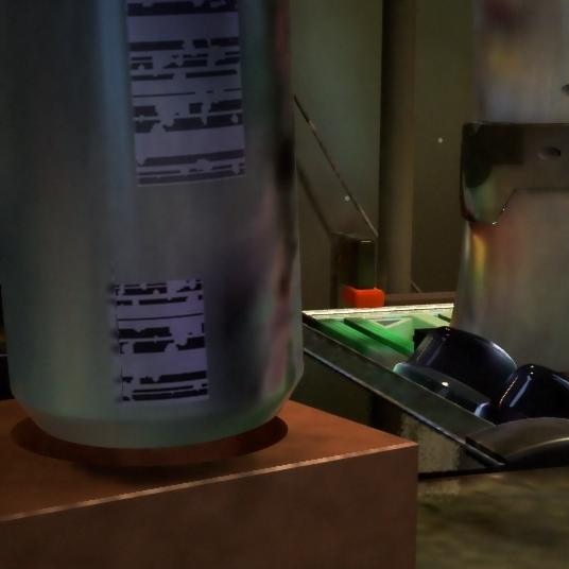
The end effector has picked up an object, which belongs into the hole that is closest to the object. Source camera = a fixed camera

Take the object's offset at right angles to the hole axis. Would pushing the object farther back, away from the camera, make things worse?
No
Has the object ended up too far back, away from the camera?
No
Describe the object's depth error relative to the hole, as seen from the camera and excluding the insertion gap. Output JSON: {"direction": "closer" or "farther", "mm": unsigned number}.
{"direction": "closer", "mm": 23.7}
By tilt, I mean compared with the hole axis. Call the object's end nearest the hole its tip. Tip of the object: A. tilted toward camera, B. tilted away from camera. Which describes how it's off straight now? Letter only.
B
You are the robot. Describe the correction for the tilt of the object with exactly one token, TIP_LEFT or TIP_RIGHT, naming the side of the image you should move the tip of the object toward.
TIP_LEFT
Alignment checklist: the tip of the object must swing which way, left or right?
left
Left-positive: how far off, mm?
-2.1 mm
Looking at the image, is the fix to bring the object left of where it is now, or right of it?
The fix is to bring it left.
